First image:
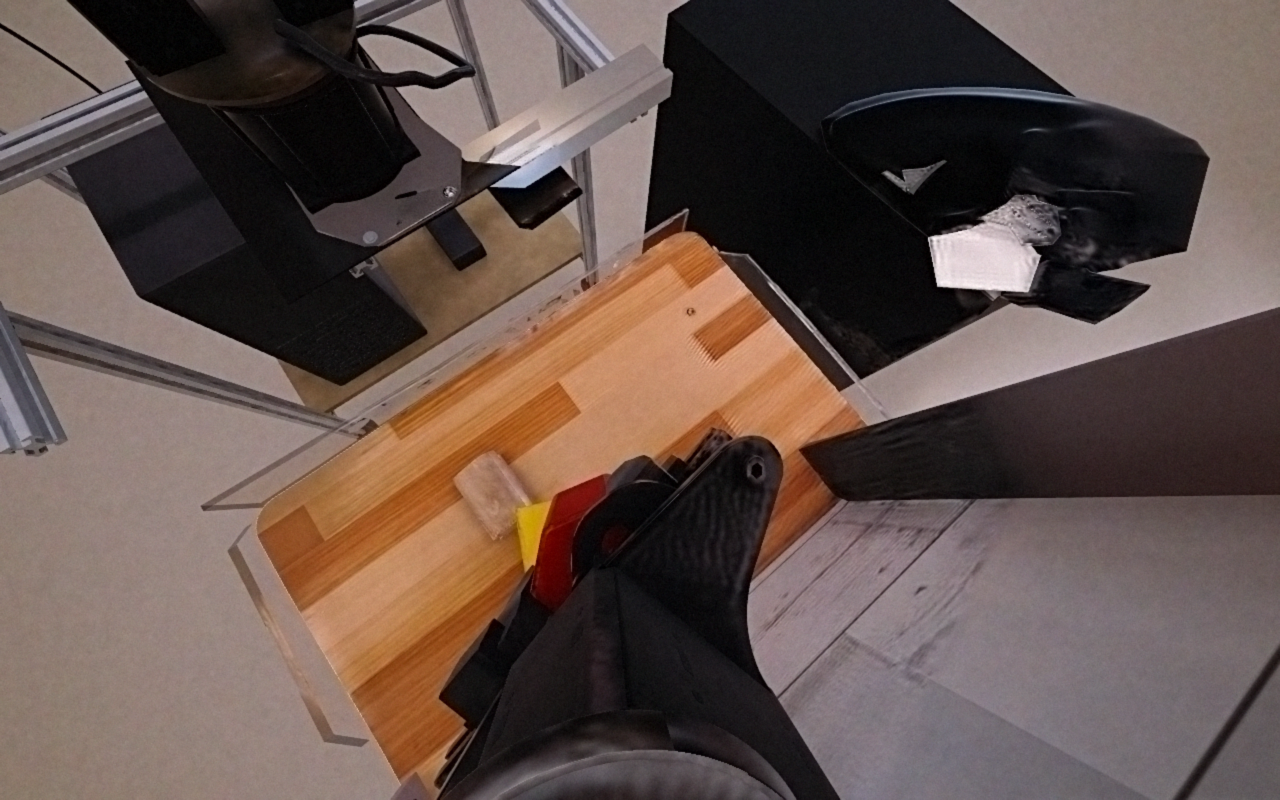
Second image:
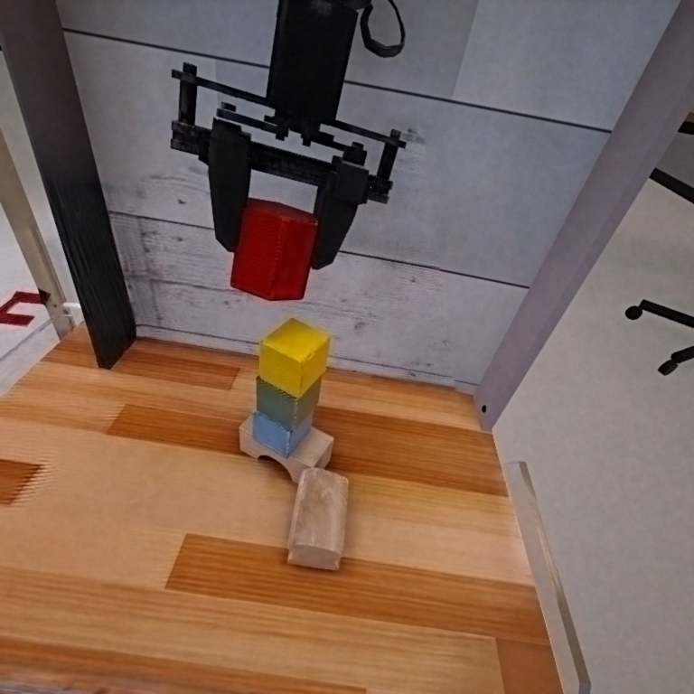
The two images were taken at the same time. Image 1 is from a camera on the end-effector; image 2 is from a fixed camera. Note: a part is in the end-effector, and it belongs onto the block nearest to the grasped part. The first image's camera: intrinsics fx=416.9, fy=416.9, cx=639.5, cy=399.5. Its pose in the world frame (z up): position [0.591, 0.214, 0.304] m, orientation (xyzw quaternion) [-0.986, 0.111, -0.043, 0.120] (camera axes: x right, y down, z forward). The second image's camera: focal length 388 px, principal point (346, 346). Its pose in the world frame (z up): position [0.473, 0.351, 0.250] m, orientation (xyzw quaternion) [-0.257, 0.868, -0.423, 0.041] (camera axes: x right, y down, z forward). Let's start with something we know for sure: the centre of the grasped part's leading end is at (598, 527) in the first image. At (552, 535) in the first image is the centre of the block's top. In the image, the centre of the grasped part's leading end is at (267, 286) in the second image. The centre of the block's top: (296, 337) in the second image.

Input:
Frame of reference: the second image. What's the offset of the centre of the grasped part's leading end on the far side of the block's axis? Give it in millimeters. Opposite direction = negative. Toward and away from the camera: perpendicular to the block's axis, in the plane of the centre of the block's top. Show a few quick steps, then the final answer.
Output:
Leading end at (267, 286), block at (296, 337)
Gap along the axis ≈ 23.8 mm
Pushed straight on, it lands at (266, 322)
Its miss has a component of 13.9 px to the far side
Scale that way ≈ 1.1 px/mm
Offset = 13.9 / 1.1 = 12.6 mm
=> 12.6
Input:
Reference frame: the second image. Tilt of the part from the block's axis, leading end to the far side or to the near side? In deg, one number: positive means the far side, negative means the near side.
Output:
-13
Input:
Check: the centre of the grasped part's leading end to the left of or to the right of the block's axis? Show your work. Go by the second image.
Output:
Leading end at (267, 286), block at (296, 337)
Gap along the axis ≈ 23.8 mm
Pushed straight on, it lands at (266, 322)
Its miss has a component of 30.9 px left
Scale that way ≈ 1.79 px/mm
Offset = 30.9 / 1.79 = 17.3 mm
=> Left
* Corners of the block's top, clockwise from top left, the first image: (514, 509), (577, 494), (590, 562), (525, 579)
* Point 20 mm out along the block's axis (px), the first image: (544, 538)
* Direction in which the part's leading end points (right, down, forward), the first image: [-0.13, -0.01, 0.99]
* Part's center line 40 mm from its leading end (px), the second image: (281, 210)
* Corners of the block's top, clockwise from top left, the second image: (259, 340), (291, 316), (331, 334), (302, 362)
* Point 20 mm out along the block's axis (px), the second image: (299, 308)
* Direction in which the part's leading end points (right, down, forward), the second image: [-0.26, 0.87, 0.42]
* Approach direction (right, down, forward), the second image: [-0.15, 0.75, 0.64]
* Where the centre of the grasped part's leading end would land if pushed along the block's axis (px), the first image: (600, 524)
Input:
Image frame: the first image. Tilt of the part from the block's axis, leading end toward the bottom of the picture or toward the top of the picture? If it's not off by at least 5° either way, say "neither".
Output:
Up
